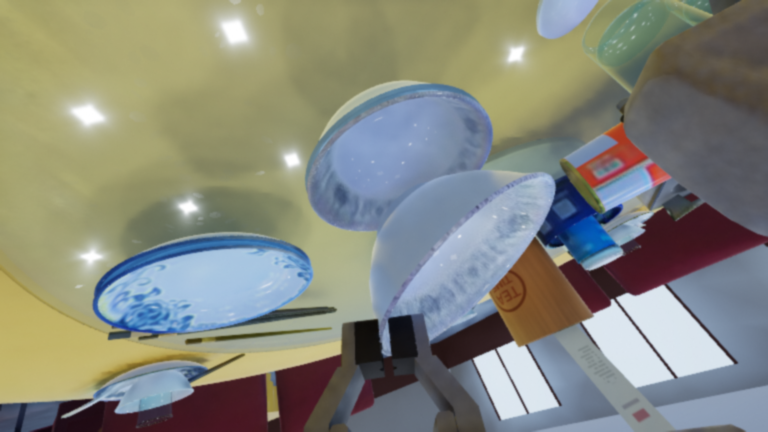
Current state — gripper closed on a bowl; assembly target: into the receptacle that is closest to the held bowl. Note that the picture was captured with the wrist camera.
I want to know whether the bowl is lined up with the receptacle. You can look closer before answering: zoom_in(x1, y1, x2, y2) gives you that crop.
zoom_in(180, 40, 530, 390)
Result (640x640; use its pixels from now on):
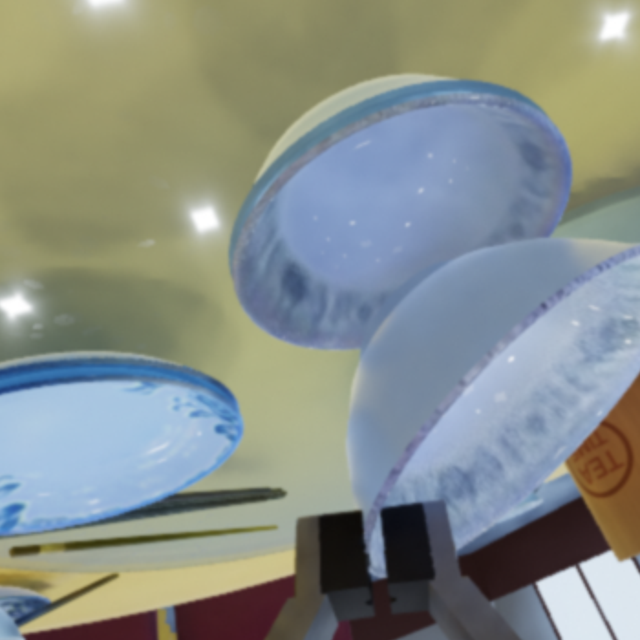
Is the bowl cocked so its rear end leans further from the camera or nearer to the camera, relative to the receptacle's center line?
Nearer
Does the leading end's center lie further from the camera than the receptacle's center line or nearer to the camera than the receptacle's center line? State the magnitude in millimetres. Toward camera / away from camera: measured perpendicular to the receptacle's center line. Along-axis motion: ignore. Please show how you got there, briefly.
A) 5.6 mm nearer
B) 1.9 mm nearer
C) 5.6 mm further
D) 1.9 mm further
Leading end at (423, 325), receptacle at (411, 253)
Gap along the axis ≈ 23.3 mm
Pushed straight in, it lands at (397, 271)
Its miss has a component of 9.6 px further from the camera
Scale that way ≈ 1.71 px/mm
Offset = 9.6 / 1.71 = 5.6 mm
So: C
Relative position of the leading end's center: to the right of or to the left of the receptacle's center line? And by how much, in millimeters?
6.8 mm left
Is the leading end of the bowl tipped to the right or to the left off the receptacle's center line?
Left
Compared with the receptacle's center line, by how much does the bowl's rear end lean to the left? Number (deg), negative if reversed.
-19
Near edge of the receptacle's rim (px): (355, 131)
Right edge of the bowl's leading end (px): (480, 274)
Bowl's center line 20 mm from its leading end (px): (465, 365)
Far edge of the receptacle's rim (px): (442, 323)
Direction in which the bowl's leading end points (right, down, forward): [-0.58, -0.59, 0.56]
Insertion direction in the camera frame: [-0.33, -0.80, 0.51]
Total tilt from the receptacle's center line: 19°
